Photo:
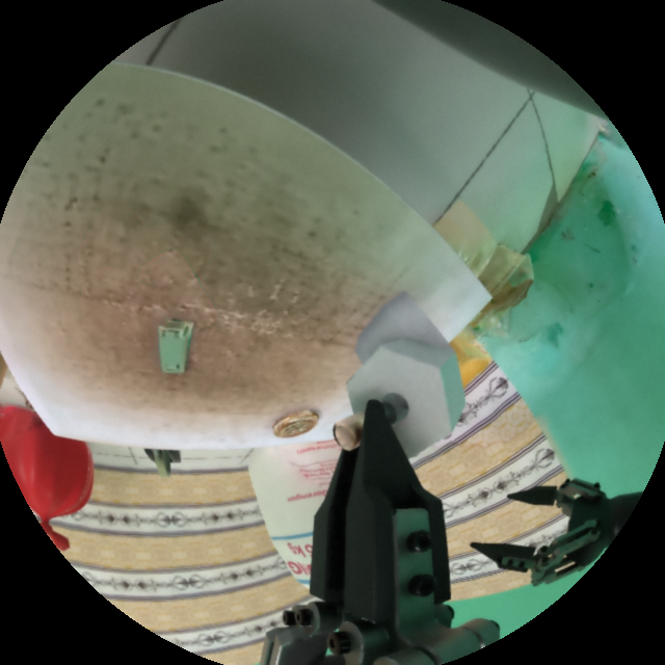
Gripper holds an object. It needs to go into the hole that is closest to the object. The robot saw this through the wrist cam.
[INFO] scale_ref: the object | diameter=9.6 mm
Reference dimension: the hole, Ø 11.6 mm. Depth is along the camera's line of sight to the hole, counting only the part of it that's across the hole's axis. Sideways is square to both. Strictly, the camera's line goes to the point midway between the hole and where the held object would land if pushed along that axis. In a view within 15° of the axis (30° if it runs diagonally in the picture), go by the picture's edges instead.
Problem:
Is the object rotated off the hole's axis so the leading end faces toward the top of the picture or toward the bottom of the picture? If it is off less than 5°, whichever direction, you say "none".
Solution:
down
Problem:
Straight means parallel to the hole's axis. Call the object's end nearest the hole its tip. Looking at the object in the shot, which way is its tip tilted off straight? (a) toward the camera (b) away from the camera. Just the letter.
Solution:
a
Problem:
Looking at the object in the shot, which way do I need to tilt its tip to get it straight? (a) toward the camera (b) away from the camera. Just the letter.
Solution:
b
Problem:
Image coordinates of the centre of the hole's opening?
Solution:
(394, 407)
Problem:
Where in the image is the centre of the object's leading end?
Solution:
(386, 413)
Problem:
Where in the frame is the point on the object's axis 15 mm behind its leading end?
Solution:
(356, 429)
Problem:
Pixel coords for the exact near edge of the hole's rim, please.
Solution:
(404, 398)
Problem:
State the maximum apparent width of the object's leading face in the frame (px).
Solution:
27
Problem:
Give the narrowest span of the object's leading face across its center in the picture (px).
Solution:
20
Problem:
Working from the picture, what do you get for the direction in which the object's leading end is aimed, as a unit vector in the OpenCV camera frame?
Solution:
[0.76, -0.10, 0.64]
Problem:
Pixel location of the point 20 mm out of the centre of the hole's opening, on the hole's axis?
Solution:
(364, 430)
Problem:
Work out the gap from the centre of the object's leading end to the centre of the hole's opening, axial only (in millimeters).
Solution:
5.9
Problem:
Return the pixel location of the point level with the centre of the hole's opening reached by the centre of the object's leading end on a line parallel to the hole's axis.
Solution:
(393, 407)
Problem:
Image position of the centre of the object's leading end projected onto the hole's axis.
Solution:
(387, 413)
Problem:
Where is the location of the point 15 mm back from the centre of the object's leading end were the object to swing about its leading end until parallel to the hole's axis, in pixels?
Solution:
(362, 432)
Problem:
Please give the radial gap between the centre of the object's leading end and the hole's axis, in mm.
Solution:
0.3
